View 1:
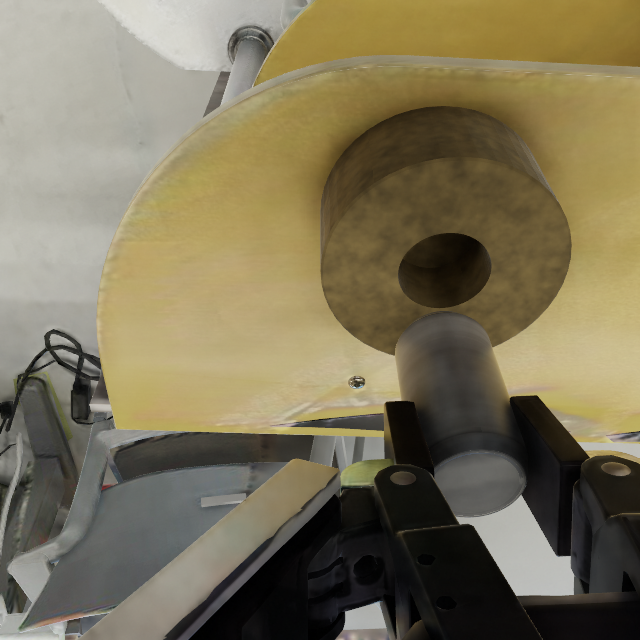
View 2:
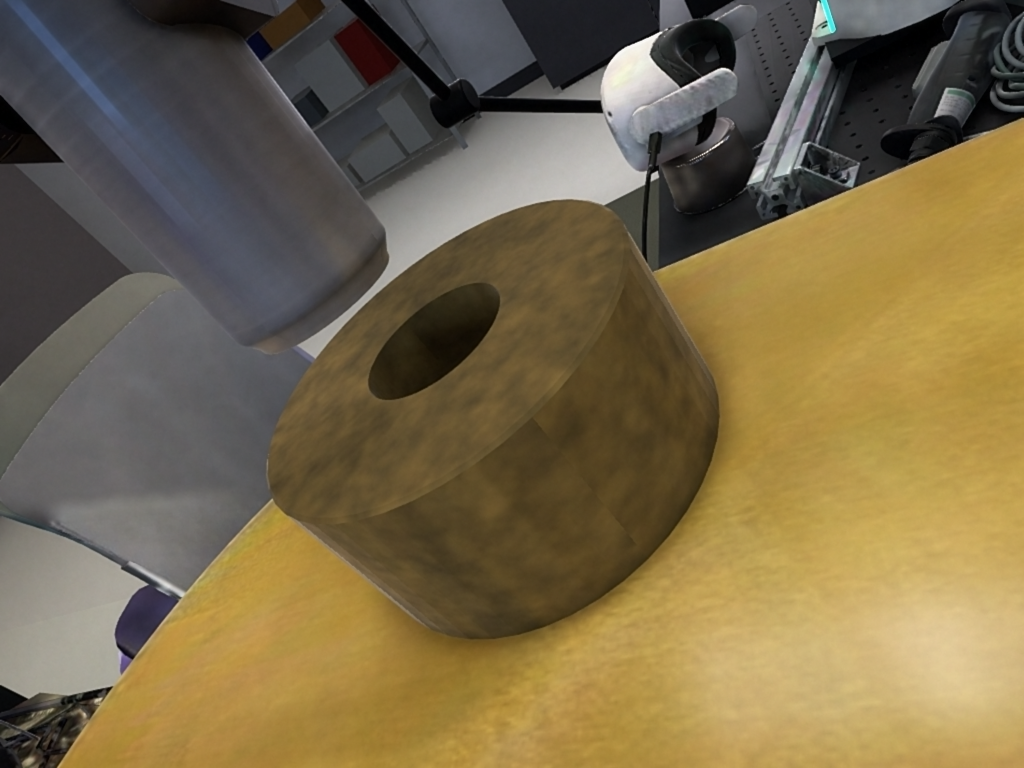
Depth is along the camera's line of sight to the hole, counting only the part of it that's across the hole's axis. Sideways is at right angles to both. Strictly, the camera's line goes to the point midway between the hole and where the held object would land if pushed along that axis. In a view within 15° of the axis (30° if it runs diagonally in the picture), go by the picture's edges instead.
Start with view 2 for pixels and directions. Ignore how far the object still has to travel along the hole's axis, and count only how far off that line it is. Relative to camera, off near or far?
Near
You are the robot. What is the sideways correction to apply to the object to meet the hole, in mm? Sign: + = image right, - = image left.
+8.9 mm
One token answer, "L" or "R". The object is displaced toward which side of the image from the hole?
L
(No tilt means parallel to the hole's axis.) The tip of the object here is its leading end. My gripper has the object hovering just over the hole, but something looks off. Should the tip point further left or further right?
Further right.
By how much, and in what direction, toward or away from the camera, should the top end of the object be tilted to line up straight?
4.0° toward the camera
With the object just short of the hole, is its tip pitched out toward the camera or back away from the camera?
Out toward the camera
